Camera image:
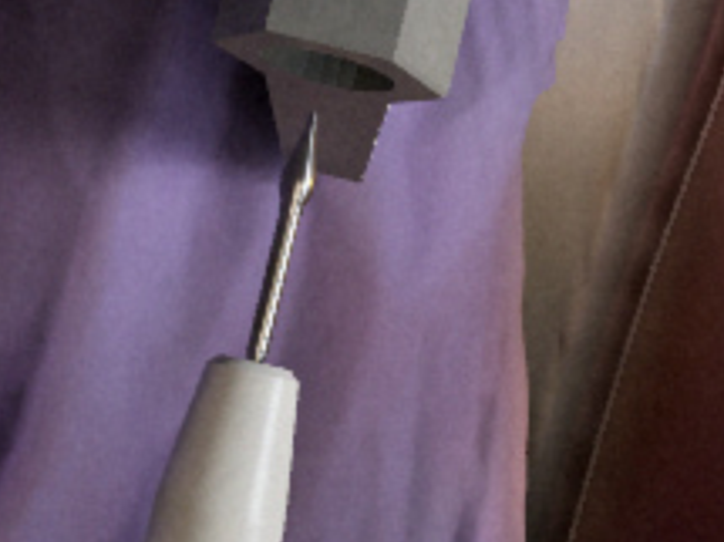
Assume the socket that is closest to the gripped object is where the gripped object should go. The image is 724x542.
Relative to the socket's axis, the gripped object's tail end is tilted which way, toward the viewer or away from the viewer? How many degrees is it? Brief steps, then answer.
If it were straight, the gripped object would be seen about 79° from end-on
It's seen about 78° from end-on
Its tail end leans 79 - 78 = 1° toward the viewer, so its leading end points away from the viewer
So: 1° toward
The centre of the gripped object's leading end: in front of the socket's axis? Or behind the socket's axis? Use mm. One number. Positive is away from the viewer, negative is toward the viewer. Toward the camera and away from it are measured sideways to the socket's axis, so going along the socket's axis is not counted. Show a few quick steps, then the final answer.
Leading end at [314, 111], socket at [327, 70]
Gap along the axis ≈ 3.0 mm
Pushed straight in, it lands at [323, 74]
Its miss has a component of 4.8 px away from the viewer
Scale that way ≈ 2.83 px/mm
Offset = 4.8 / 2.83 = 1.7 mm
So: +1.7
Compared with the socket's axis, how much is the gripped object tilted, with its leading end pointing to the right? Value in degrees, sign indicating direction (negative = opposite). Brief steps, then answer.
Leading end at [314, 111]
20 mm back along its center line: [253, 370]
If it were straight, that would be at [248, 369]
The difference has a component of 5.3 px to the right
At about 13.6 px/mm, that's 5.3 / 13.6 = 0.4 mm
Its tail end leans asin(0.4 / 20) = 1° that way, so its leading end points to the left
So: -1
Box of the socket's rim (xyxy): [260, 47, 395, 92]
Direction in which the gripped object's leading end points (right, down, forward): [0.22, -0.95, 0.22]
